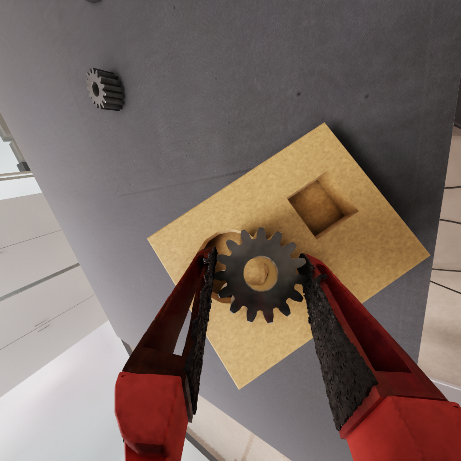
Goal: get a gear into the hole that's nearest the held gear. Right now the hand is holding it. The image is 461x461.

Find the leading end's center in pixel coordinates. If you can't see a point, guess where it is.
[254, 271]
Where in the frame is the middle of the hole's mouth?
[231, 265]
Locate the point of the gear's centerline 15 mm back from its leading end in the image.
[257, 272]
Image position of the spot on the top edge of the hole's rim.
[231, 229]
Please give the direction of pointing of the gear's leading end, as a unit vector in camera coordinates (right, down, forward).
[0.02, 0.19, 0.98]
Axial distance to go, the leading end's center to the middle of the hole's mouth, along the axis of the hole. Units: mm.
Can't tell exactly when looking along the axis: about 0 to 9 mm. A side view would settle it.
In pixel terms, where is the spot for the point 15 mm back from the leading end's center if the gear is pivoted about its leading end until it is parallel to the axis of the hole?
[257, 274]
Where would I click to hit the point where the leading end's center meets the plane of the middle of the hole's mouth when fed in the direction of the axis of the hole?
[253, 270]
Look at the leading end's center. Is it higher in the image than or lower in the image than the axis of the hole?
lower
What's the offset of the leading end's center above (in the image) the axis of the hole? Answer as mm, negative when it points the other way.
-2.9
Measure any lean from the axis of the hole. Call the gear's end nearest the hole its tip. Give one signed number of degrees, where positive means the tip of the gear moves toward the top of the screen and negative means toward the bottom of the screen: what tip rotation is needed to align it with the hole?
4
